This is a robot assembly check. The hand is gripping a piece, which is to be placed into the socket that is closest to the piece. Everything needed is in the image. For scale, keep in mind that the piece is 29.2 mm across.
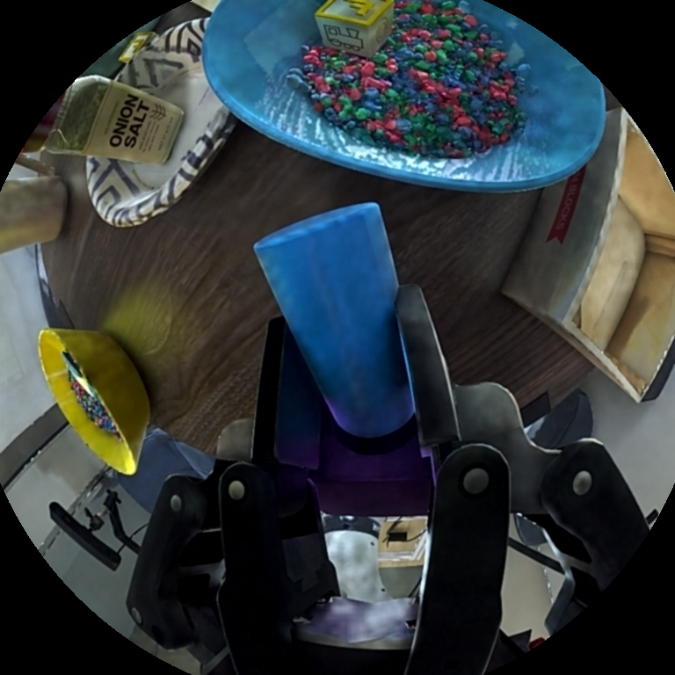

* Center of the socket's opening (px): (376, 412)
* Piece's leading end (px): (375, 402)
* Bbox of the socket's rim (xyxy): [331, 378, 423, 454]
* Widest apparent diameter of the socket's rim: 94 px
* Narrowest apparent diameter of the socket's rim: 74 px
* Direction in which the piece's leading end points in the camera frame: [0.30, 0.80, 0.52]
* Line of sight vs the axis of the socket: 36.8 deg
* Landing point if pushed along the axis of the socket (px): (376, 406)
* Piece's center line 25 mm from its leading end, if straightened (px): (357, 346)
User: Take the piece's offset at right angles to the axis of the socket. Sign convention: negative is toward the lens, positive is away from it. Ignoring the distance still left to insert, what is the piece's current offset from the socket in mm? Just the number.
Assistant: 2.8
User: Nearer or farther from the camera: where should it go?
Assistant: nearer
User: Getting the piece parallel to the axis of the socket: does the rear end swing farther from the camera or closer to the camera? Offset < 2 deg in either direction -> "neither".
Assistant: Closer
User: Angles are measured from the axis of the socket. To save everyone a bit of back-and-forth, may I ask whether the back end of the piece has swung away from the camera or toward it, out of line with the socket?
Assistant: Away
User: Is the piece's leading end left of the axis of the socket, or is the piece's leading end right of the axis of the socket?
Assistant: Right
